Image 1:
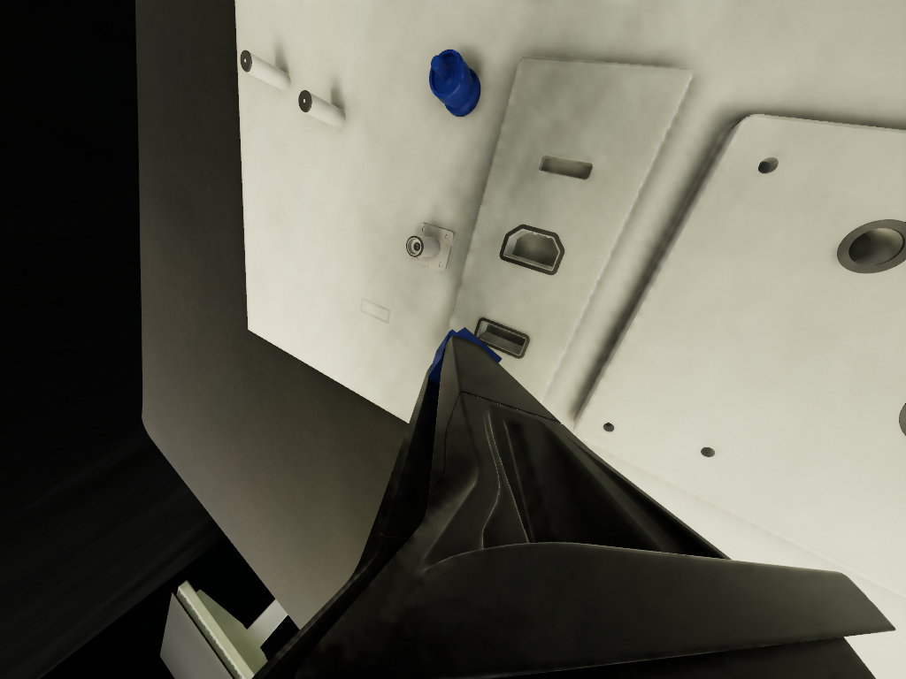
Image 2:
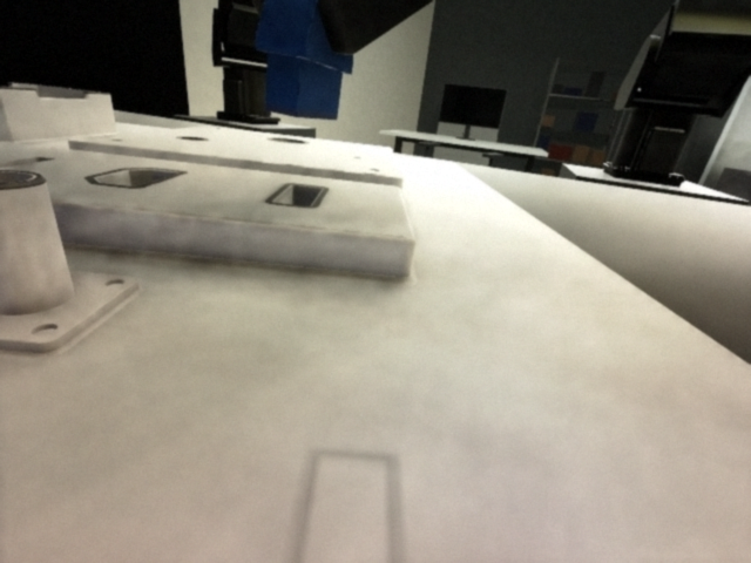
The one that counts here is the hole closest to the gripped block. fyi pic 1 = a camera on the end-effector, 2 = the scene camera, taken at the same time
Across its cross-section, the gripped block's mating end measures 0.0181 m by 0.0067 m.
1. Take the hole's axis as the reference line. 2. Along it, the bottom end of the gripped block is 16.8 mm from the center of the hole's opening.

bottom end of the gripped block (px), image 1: (478,348)
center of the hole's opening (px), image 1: (500,338)
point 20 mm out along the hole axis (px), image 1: (484,352)
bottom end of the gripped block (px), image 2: (304,115)
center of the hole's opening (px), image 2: (300,194)
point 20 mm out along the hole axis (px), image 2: (302,98)
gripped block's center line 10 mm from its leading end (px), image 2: (309,60)
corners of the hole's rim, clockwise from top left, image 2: (272,201), (292,184), (322,188), (309,205)
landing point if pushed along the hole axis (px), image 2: (302,197)
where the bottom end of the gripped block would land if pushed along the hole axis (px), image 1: (492,337)
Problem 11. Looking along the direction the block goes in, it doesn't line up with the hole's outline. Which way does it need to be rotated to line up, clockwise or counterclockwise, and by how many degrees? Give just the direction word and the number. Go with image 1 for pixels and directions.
counterclockwise 18
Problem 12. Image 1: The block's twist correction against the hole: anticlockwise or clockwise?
The twist correction is anticlockwise.
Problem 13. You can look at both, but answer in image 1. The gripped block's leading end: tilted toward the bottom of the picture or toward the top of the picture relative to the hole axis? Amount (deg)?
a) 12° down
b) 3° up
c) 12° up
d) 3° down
b
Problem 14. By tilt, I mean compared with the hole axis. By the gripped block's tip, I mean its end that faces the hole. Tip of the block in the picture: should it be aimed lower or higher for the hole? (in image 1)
lower
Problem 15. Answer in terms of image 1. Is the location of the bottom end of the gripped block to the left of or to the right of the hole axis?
left
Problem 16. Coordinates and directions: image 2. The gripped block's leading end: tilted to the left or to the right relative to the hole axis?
left
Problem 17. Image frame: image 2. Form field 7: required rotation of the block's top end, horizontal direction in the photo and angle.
Left, 4°
